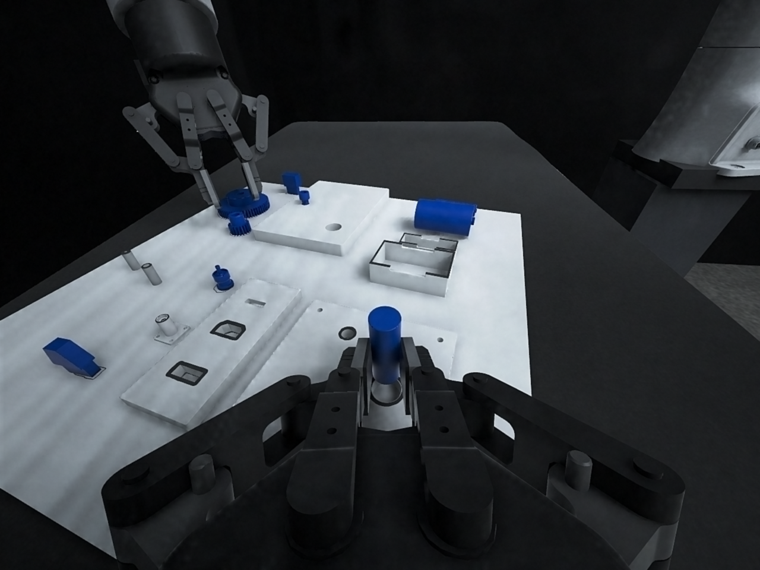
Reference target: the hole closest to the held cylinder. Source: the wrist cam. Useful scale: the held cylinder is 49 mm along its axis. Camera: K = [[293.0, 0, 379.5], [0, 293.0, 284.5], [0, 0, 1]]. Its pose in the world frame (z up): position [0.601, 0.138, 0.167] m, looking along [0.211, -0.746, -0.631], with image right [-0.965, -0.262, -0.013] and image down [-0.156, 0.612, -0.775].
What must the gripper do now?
Tilt the held cylinder's upper end 3.5° away from the camera, pivoting on its bottom. Move the held cylinder 8.9 mm towards the camera. Then guide it straight in.

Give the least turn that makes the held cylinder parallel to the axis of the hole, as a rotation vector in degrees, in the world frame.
[4, 0, 0]

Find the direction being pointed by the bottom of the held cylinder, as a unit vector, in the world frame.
[0.00, -0.06, -1.00]

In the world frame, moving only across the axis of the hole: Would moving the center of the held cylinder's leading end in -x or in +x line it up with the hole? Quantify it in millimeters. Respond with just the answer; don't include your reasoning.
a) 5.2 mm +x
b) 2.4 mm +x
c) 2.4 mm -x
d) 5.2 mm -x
c
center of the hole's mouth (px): (386, 388)
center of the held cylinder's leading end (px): (386, 372)
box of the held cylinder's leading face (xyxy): [372, 360, 399, 385]
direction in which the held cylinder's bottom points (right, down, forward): [0.03, 0.74, 0.68]
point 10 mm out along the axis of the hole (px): (386, 378)
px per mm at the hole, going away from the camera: 1.6
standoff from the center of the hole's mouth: 2.6 mm
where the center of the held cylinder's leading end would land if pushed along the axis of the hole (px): (386, 375)
